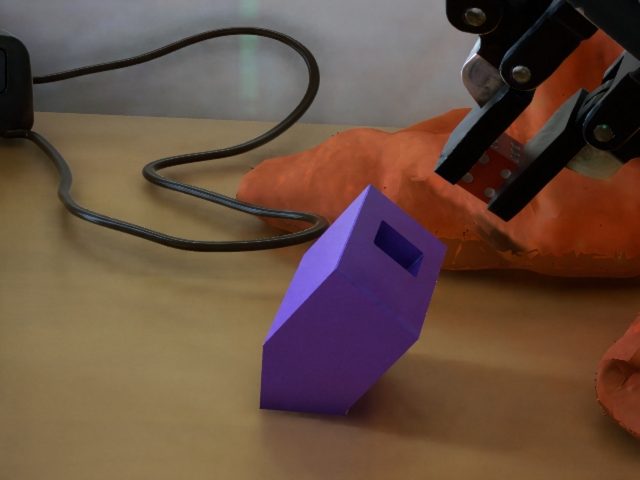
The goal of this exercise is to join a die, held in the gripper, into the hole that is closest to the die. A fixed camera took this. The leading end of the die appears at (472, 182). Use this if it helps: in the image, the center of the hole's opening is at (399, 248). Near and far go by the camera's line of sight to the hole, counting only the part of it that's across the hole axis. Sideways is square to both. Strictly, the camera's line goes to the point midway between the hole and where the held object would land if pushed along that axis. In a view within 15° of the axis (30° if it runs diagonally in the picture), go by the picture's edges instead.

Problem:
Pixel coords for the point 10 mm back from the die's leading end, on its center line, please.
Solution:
(494, 156)
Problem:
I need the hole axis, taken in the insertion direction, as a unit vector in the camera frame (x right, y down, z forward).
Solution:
[-0.61, 0.65, 0.45]
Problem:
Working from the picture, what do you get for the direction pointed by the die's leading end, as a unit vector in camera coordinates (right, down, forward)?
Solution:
[-0.55, 0.68, 0.48]
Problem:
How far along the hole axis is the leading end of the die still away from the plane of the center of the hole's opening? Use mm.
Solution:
27.4 mm
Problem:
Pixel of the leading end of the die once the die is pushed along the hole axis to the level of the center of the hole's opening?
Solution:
(409, 247)
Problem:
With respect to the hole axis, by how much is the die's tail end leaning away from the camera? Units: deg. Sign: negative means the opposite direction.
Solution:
-2.4
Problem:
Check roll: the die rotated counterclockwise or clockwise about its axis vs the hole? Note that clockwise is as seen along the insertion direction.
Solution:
Counterclockwise
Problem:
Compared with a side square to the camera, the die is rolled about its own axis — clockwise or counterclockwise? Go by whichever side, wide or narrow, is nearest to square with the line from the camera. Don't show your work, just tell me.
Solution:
Counterclockwise
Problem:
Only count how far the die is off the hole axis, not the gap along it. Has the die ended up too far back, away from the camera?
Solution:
Yes
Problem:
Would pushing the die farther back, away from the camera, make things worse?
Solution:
Yes
